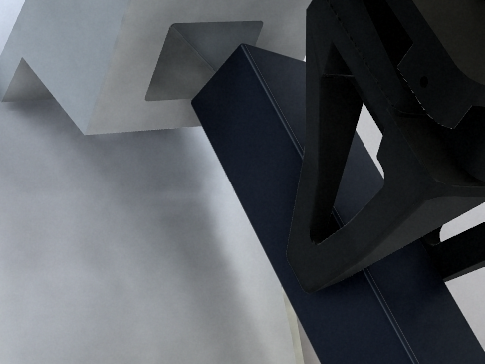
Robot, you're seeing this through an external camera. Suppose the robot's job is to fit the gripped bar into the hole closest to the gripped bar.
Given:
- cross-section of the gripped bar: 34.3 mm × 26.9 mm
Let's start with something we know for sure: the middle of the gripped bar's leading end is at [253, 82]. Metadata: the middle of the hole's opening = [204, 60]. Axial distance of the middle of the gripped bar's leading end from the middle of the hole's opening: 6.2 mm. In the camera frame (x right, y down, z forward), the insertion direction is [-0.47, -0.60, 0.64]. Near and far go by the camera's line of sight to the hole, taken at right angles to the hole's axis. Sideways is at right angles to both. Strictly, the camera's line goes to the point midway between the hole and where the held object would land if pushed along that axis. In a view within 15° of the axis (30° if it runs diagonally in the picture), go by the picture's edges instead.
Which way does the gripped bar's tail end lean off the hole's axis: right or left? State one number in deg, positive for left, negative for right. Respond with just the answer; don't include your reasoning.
12.2
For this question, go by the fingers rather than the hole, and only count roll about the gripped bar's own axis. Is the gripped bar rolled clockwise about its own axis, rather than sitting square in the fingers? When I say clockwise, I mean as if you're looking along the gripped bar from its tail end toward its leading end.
yes
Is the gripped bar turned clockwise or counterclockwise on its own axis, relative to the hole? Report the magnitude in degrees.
clockwise, 14.3°
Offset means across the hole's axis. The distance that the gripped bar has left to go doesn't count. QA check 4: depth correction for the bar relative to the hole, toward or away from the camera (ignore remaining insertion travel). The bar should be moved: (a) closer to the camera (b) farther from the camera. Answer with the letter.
a
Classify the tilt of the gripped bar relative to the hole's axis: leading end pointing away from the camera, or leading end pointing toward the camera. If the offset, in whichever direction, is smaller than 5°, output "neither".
neither
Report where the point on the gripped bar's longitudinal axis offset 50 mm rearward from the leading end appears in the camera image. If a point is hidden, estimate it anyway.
[320, 205]
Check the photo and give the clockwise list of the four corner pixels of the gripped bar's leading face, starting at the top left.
[240, 39], [319, 63], [266, 121], [187, 101]
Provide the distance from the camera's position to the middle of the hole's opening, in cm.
44.7 cm
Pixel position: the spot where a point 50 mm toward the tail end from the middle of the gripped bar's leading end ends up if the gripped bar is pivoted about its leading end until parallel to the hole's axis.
[348, 180]
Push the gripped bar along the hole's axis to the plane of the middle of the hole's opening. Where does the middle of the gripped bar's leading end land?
[243, 71]
